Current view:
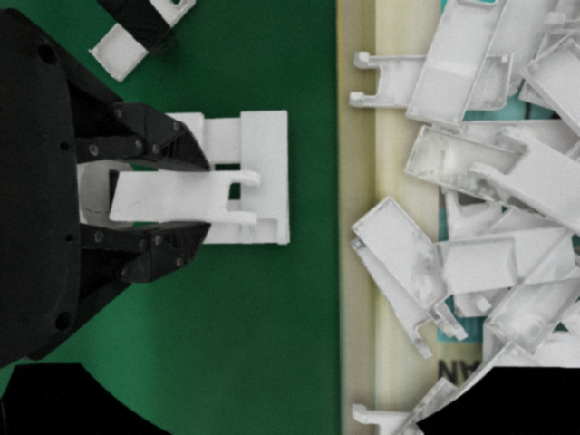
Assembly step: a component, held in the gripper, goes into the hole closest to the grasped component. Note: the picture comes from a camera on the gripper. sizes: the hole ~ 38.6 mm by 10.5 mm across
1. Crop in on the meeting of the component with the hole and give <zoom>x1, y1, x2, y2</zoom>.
<zoom>20, 70, 260, 310</zoom>
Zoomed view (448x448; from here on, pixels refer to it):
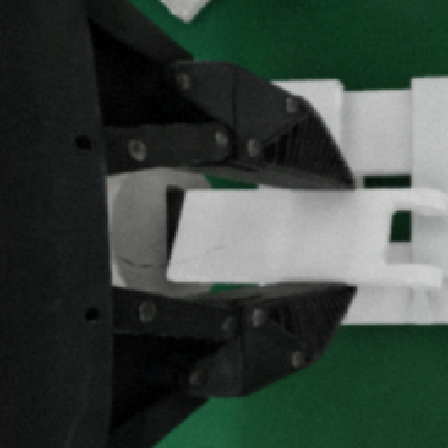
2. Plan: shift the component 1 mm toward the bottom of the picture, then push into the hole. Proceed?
Not yet. That move goes the wrong way. Turn the component 18° anticlockwise, as seen from its back end. Shift the component 1 mm toward the top of the picture. Then slide it straight in.
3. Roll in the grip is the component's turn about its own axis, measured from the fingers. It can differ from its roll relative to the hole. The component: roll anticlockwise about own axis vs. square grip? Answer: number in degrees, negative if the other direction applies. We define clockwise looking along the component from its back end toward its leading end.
-20
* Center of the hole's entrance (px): (176, 234)
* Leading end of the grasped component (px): (182, 236)
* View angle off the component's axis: 50°
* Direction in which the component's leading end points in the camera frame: [-0.99, -0.02, 0.12]
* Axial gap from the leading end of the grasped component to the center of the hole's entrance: 3 mm
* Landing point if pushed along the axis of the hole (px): (176, 236)
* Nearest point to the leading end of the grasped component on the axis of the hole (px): (183, 234)
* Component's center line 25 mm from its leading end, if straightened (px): (241, 237)
